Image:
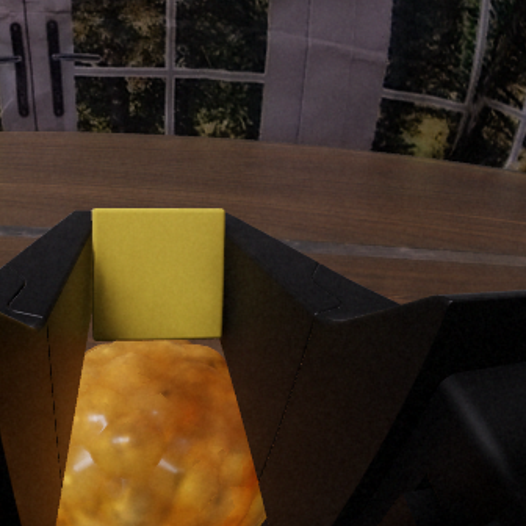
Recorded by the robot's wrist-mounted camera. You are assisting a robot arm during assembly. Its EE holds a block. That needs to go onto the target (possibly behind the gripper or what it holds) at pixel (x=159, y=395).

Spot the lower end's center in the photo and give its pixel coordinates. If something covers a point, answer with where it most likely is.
[150, 326]

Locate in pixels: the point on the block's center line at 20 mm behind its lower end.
[152, 231]

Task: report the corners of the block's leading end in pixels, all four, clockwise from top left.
[91, 315], [196, 314], [222, 339], [92, 342]

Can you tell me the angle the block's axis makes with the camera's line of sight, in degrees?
77.2 degrees

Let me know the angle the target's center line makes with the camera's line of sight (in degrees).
42.2 degrees

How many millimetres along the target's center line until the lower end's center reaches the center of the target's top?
31.3 mm

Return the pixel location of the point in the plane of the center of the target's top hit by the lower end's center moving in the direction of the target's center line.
[145, 421]

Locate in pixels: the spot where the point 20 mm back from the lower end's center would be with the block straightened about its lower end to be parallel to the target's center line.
[154, 244]

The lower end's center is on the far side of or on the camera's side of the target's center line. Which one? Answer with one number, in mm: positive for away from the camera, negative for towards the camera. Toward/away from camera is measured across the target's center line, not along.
-9.2

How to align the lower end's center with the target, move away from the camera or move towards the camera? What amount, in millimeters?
Away, 9.2 mm

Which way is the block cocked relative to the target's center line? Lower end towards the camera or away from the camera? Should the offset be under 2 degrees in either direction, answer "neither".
Towards

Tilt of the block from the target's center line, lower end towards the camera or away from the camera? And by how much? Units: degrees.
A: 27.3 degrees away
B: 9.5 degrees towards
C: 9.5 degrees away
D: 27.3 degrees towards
D

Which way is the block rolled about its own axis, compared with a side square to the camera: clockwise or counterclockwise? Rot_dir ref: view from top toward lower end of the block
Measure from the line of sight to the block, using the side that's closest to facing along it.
Counterclockwise

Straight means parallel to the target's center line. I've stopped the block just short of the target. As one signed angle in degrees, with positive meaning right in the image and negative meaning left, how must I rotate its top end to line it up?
2.1°

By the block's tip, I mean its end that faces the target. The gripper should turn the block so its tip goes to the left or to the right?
So the tip goes to the left.
